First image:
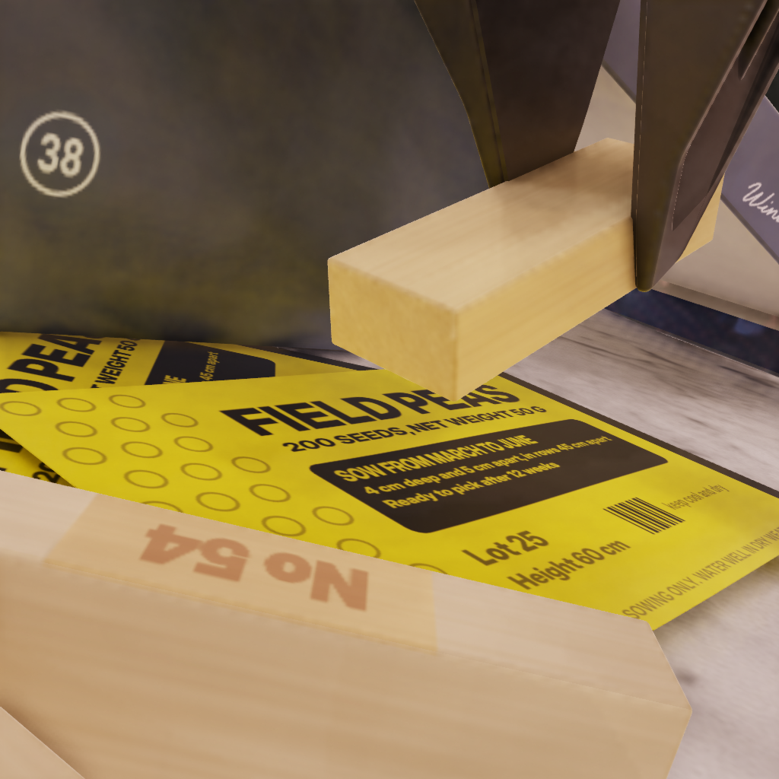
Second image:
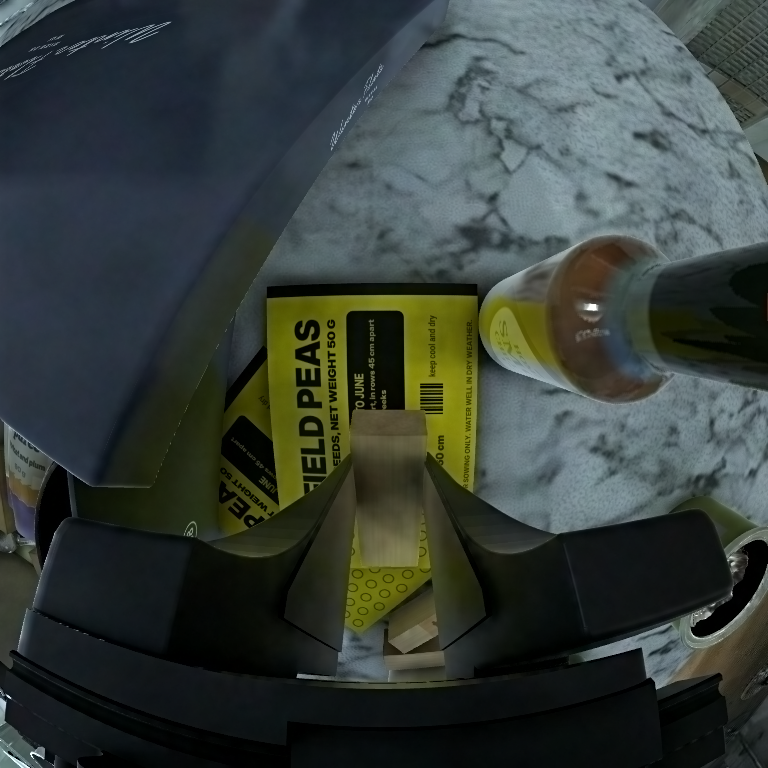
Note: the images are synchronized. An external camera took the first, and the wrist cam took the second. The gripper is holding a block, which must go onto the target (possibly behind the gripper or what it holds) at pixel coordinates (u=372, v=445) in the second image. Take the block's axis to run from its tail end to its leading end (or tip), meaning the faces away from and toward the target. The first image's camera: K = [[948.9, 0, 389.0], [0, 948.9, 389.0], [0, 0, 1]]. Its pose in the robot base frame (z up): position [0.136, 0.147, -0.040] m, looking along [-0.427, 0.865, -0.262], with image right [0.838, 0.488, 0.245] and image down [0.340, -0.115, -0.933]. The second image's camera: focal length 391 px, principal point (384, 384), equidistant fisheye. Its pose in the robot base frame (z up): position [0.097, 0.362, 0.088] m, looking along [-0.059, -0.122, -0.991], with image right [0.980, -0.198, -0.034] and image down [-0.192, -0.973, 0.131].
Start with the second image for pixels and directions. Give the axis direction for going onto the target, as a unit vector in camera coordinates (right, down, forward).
[0.03, -0.13, 0.99]

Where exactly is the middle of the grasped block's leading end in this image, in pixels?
(389, 486)

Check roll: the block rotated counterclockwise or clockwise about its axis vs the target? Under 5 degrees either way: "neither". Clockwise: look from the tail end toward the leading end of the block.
neither

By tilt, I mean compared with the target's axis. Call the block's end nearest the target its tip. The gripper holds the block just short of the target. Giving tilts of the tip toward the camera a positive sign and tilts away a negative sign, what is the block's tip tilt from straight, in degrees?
+22°

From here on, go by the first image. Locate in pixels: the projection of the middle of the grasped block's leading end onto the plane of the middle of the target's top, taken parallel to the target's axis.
(478, 493)

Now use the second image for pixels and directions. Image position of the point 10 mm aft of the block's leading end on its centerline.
(389, 504)

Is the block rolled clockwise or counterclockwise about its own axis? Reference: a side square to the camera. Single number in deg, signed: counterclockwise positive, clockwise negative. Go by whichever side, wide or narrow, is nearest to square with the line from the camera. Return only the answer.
1

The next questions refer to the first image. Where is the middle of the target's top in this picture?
(458, 469)

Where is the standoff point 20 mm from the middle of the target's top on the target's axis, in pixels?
(486, 372)

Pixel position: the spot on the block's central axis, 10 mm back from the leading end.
(544, 233)

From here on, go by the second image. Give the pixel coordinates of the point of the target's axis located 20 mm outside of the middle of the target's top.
(369, 457)

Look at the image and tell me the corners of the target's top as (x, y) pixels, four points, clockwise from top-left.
(265, 298), (477, 292), (468, 567), (286, 565)

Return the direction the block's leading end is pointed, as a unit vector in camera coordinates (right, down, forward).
[0.02, -0.50, 0.87]

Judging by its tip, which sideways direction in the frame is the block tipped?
Left

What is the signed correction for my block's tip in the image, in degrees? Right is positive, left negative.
3°

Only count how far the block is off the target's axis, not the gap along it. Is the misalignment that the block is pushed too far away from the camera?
Yes

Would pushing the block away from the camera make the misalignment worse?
Yes

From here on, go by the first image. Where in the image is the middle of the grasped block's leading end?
(540, 287)

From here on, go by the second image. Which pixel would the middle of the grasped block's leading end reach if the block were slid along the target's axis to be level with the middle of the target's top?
(391, 456)

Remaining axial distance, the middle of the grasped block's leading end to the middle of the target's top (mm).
39 mm
